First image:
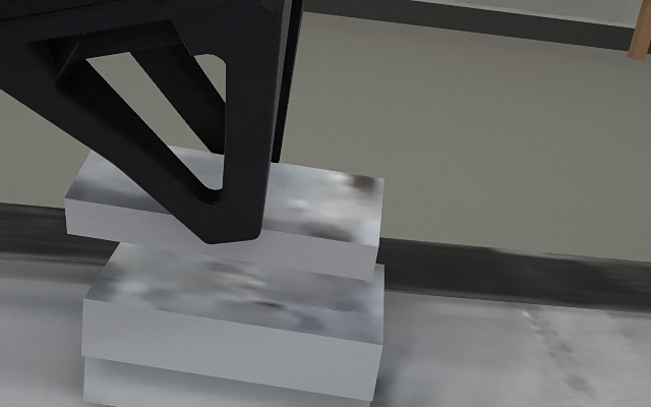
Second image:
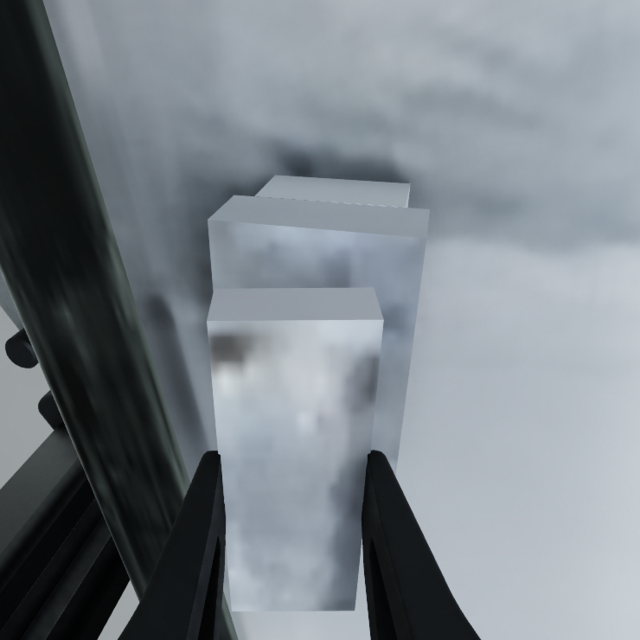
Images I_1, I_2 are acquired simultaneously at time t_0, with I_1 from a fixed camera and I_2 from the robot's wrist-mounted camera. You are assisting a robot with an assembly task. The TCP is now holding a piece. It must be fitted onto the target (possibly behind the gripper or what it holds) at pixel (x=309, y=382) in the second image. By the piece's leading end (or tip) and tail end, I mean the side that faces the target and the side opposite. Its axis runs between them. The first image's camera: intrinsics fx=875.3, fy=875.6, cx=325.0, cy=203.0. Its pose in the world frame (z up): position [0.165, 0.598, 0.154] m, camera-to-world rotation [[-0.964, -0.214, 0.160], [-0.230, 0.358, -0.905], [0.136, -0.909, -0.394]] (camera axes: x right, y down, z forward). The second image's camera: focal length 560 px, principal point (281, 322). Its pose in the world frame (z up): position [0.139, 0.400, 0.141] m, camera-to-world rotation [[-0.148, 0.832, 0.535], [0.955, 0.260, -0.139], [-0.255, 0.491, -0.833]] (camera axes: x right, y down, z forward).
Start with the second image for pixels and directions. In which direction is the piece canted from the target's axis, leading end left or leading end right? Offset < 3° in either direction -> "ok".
Left
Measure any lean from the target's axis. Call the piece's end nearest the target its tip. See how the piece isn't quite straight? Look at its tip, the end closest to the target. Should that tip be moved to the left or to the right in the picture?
Right
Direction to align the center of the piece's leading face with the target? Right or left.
Left
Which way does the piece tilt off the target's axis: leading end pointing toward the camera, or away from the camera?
Away
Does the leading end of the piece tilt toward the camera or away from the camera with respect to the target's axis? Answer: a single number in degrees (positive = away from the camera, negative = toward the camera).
4
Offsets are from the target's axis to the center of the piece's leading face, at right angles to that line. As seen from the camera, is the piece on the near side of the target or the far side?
far
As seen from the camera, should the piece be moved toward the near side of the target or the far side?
near
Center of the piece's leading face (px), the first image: (229, 222)
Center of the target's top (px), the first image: (246, 280)
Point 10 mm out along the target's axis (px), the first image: (250, 248)
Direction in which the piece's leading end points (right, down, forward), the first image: [-0.11, 0.78, 0.61]
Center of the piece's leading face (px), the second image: (293, 450)
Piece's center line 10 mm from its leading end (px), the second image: (293, 485)
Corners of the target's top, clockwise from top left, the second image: (205, 217), (428, 236), (392, 514), (226, 482)
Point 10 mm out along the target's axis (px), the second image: (299, 408)
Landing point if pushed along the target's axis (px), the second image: (309, 403)
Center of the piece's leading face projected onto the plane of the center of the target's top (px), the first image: (224, 277)
